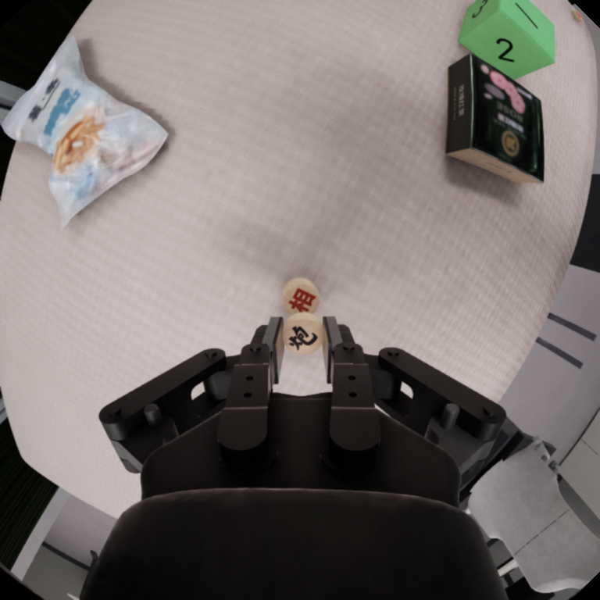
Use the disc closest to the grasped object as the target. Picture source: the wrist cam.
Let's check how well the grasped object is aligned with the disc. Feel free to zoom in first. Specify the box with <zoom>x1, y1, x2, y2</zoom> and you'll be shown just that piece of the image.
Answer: <zoom>230, 230, 370, 370</zoom>
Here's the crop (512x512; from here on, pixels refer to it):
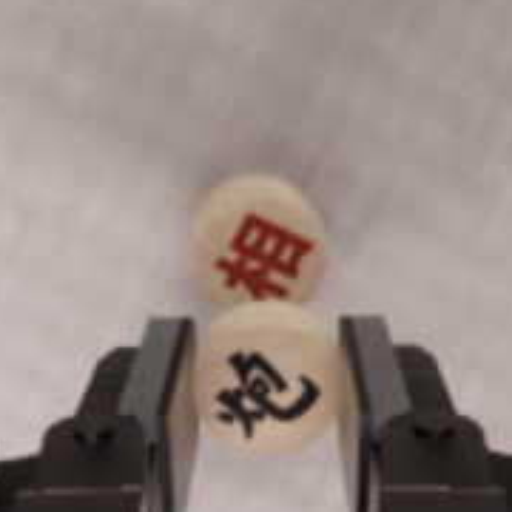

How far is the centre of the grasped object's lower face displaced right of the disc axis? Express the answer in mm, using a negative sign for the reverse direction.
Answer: -3.4

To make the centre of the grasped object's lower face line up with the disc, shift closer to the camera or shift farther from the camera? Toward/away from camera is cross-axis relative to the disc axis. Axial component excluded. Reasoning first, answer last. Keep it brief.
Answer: Leading end at [268, 364], disc at [261, 261]
Gap along the axis ≈ 14.5 mm
Pushed straight on, it lands at [260, 333]
Its miss has a component of 68.7 px farther from the camera
Scale that way ≈ 5.4 px/mm
Offset = 68.7 / 5.4 = 12.7 mm
Answer: Closer

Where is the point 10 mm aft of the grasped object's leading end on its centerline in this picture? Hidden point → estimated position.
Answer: [268, 390]

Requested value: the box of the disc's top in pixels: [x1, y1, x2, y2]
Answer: [194, 197, 327, 324]

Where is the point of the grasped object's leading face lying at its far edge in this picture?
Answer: [285, 426]

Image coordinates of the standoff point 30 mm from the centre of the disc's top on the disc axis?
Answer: [279, 321]

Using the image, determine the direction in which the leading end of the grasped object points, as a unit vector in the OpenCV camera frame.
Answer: [0.02, -0.30, 0.95]

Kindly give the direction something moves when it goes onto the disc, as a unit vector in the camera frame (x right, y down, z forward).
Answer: [-0.08, -0.28, 0.96]

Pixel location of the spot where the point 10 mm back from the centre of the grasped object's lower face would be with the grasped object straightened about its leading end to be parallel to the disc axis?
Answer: [274, 389]

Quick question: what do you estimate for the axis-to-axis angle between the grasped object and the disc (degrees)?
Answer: 6°
